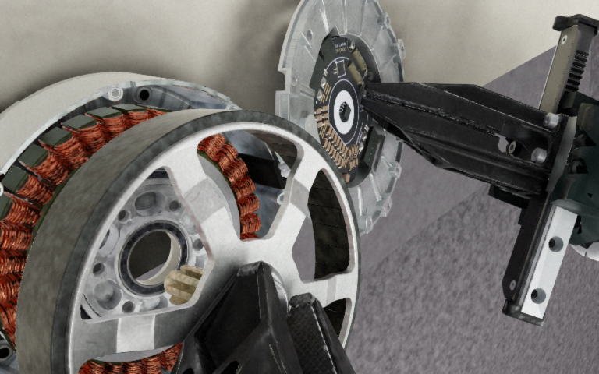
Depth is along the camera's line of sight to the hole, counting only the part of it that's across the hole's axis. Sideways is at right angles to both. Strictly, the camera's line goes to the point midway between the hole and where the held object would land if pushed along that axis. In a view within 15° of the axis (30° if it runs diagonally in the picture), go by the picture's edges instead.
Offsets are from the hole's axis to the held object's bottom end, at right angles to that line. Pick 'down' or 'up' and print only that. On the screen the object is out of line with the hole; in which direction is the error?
down

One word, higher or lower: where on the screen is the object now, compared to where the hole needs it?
lower

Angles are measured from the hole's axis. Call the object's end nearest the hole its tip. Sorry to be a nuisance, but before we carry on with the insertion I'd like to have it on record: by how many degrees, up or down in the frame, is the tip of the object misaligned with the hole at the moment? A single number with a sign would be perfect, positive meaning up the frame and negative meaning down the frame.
-8°

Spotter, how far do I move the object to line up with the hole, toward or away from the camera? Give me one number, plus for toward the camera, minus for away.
-1 mm

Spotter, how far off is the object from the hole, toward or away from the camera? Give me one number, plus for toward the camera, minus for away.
+1 mm
